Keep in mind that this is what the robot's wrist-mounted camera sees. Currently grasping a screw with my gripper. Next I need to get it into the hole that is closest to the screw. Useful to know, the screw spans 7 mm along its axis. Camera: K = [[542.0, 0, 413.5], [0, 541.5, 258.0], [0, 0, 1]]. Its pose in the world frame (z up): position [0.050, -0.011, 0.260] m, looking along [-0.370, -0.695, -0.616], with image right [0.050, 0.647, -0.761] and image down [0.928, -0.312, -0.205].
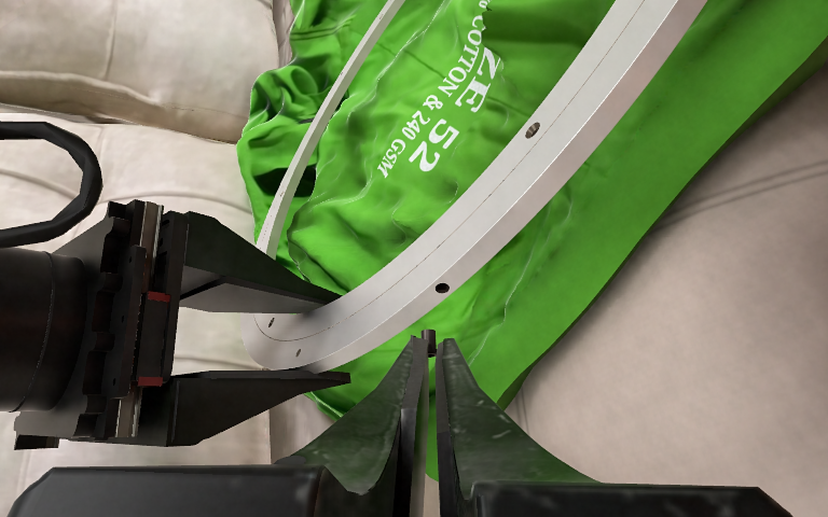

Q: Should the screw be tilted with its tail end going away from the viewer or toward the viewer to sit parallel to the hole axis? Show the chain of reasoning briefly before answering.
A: If it were straight, the screw would be seen about 49° from end-on
It's seen about 70° from end-on
Its tail end leans 70 - 49 = 21° away from the viewer, so its leading end points toward the viewer
Answer: Toward
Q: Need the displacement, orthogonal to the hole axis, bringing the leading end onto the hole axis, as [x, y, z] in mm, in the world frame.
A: [0.1, 3.3, -3.7]
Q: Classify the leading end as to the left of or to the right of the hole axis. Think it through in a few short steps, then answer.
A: Leading end at [428, 331], hole at [442, 288]
Gap along the axis ≈ 17.4 mm
Pushed straight in, it lands at [426, 288]
Its miss has a component of 15.9 px to the left
Scale that way ≈ 3.24 px/mm
Offset = 15.9 / 3.24 = 4.9 mm
Answer: Left
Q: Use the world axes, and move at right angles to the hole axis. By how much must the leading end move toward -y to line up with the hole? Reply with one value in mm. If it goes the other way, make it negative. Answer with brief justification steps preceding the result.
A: Move to the right ≈ 4.9 mm, along [0.01, 0.69, -0.73]
Move away from the viewer ≈ 0.2 mm, along [0.46, -0.65, -0.61]
y: 4.9 × 0.69 + 0.2 × -0.65 = 3.3 mm
Answer: -3.3
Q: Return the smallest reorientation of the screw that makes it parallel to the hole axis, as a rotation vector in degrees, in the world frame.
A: [0, -15, 16]
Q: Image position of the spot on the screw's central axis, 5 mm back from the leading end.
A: [428, 348]
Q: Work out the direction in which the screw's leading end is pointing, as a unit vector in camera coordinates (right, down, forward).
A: [-0.03, -0.89, 0.46]
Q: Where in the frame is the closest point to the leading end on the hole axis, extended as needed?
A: [445, 331]
